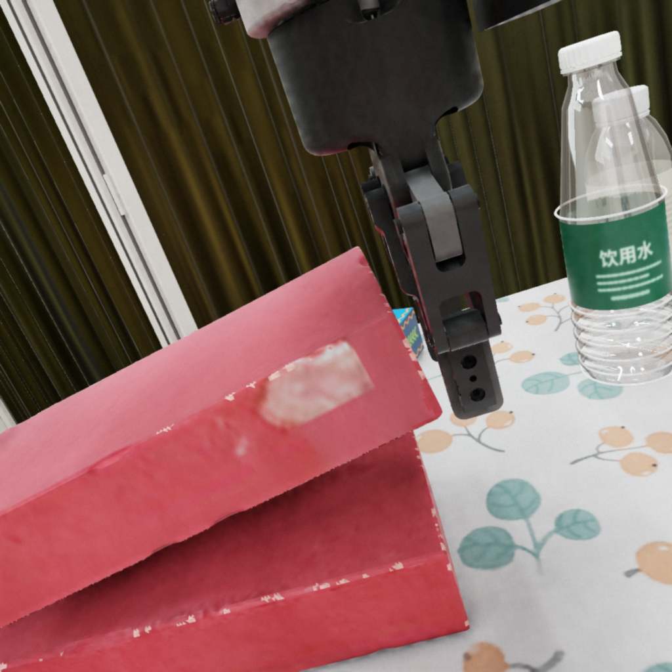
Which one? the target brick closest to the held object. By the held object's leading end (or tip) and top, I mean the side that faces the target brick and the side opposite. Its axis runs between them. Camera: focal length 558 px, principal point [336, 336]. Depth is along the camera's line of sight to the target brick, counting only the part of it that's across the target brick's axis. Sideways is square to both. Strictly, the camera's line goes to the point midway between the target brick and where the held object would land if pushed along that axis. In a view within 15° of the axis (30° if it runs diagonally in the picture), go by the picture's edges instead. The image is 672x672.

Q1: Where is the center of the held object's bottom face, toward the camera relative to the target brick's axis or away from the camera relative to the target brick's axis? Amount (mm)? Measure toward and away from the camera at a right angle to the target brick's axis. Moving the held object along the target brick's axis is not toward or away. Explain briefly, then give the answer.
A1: Leading end at [203, 462], target brick at [212, 530]
Gap along the axis ≈ 43.9 mm
Pushed straight on, it lands at [235, 529]
Its miss has a component of 10.4 px toward the camera
Scale that way ≈ 1.07 px/mm
Offset = 10.4 / 1.07 = 9.7 mm
Answer: toward, 9.7 mm
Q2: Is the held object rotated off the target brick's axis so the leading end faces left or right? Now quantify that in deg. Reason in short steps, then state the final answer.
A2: Leading end at [203, 462]
30 mm back along its center line: [169, 417]
If it were straight, that would be at [179, 413]
The difference has a component of 10.2 px left
At about 2.17 px/mm, that's 10.2 / 2.17 = 4.7 mm
Its top leans asin(4.7 / 30) = 9° that way, so its leading end points right
Answer: right, 9°
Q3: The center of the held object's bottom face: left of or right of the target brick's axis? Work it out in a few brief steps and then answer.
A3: Leading end at [203, 462], target brick at [212, 530]
Gap along the axis ≈ 43.9 mm
Pushed straight on, it lands at [235, 529]
Its miss has a component of 21.4 px right
Scale that way ≈ 1.97 px/mm
Offset = 21.4 / 1.97 = 10.9 mm
Answer: right
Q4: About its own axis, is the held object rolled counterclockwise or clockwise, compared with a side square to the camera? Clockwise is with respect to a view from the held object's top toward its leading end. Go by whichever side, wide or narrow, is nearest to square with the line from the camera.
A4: clockwise
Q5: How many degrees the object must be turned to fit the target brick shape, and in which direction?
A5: 3° clockwise
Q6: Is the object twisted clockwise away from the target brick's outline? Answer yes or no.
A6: No
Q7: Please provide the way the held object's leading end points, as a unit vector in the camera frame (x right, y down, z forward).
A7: [0.46, 0.82, 0.35]
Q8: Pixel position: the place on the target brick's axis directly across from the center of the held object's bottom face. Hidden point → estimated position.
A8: [179, 465]
